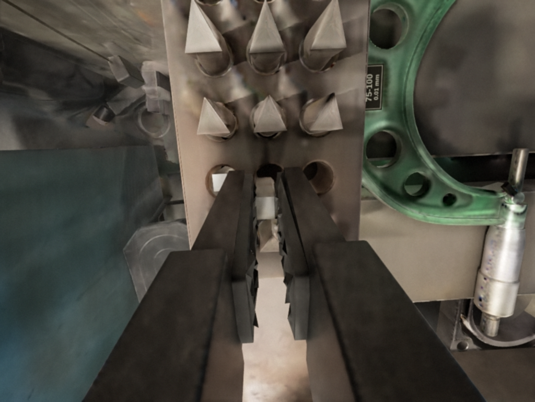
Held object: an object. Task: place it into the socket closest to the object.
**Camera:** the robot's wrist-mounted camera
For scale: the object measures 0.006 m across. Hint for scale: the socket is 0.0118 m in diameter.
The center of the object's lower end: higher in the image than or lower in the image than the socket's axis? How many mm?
lower, 1.8 mm
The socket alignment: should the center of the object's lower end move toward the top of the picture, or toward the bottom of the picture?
up
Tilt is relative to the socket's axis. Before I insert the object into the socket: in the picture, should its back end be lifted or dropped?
Lifted
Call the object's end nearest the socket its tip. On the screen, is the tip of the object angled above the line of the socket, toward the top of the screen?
Yes
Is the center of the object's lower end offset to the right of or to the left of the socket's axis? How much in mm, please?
left, 1.9 mm
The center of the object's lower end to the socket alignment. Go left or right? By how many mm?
right, 1.9 mm
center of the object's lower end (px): (265, 185)
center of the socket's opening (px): (270, 180)
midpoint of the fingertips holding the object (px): (265, 196)
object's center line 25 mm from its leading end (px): (266, 206)
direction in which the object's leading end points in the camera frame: [-0.02, -0.28, 0.96]
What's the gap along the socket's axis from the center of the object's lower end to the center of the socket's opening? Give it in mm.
Can't tell exactly from nearly end-on: probably 0 to 4 mm. A side view would help.
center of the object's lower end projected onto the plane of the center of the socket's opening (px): (265, 185)
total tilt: 3 deg
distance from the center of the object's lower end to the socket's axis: 2.6 mm
